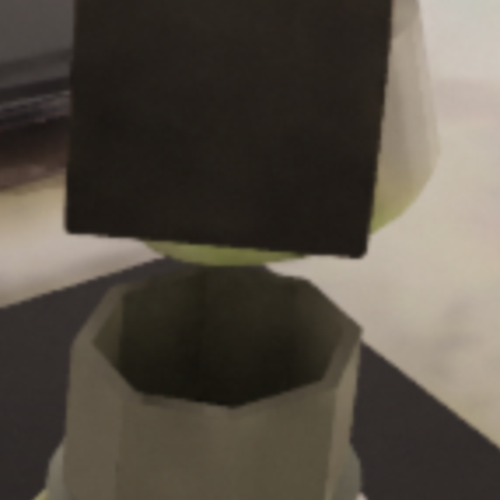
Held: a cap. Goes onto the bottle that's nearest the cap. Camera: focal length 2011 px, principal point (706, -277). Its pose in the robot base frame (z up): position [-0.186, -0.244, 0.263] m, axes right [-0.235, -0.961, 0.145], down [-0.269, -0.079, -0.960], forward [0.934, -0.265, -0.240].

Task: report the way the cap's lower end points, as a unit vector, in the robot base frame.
[-0.05, -0.20, -0.98]
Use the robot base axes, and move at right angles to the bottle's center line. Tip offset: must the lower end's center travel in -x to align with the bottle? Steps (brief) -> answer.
Move right ≈ -3.6 mm, along [-0.07, -1.00, 0.00]
Move away from the camera ≈ -13.9 mm, along [1.00, -0.07, 0.00]
x: -3.6 × -0.07 + -13.9 × 1.0 = -13.6 mm
Final answer: Yes
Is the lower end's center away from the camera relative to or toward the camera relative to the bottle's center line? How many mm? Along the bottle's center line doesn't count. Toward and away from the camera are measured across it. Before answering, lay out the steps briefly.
Lower end at (279, 192), bottle at (222, 336)
Gap along the axis ≈ 6.0 mm
Pushed straight on, it lands at (273, 252)
Its miss has a component of 86.2 px away from the camera
Scale that way ≈ 6.18 px/mm
Offset = 86.2 / 6.18 = 13.9 mm
Final answer: Away, 13.9 mm
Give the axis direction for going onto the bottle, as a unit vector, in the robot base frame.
[0.00, 0.00, -1.00]
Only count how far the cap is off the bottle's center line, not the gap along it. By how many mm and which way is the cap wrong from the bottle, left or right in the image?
3.6 mm right
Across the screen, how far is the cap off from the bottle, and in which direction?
3.6 mm to the right
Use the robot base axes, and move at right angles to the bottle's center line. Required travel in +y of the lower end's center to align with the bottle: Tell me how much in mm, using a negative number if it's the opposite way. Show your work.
Move right ≈ -3.6 mm, along [-0.07, -1.00, 0.00]
Move away from the camera ≈ -13.9 mm, along [1.00, -0.07, 0.00]
y: -3.6 × -1.0 + -13.9 × -0.07 = 4.6 mm
Final answer: 4.6
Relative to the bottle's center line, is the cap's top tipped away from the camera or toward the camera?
Away
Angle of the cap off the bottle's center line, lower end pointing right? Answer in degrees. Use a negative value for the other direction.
12
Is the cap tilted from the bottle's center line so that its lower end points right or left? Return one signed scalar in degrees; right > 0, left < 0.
12
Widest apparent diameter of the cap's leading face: 322 px
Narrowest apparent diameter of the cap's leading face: 138 px
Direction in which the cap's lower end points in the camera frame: [0.06, 0.97, 0.24]
